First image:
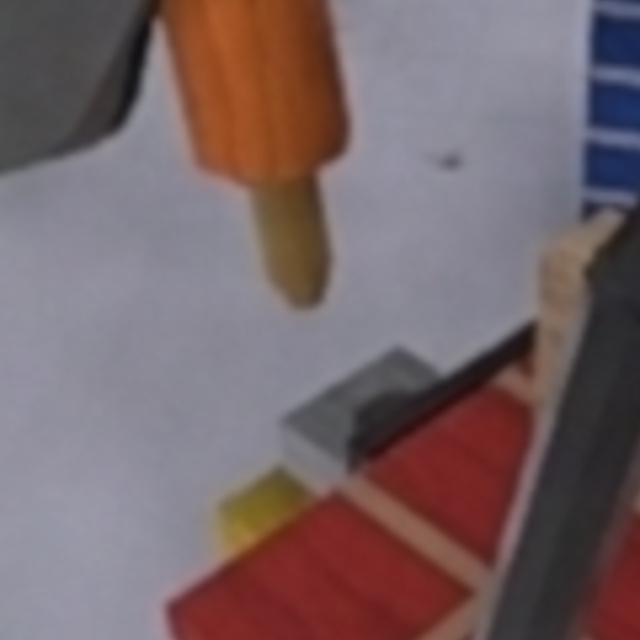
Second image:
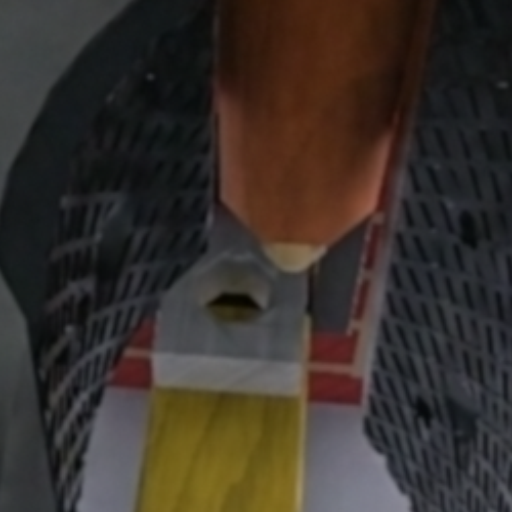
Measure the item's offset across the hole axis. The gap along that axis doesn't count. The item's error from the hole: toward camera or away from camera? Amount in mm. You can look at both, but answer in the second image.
Toward camera, 5.6 mm.

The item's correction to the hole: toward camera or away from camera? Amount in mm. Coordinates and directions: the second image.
Away from camera, 5.6 mm.

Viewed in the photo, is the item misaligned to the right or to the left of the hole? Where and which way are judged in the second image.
Right

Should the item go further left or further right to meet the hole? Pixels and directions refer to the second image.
left

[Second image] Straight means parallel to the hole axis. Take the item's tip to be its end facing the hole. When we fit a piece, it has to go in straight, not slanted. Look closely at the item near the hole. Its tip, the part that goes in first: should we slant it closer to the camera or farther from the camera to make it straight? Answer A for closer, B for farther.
A

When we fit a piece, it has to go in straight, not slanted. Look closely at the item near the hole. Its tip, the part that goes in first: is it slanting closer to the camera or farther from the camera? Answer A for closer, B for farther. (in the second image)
B

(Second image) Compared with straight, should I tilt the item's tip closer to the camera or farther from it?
Closer to the camera.
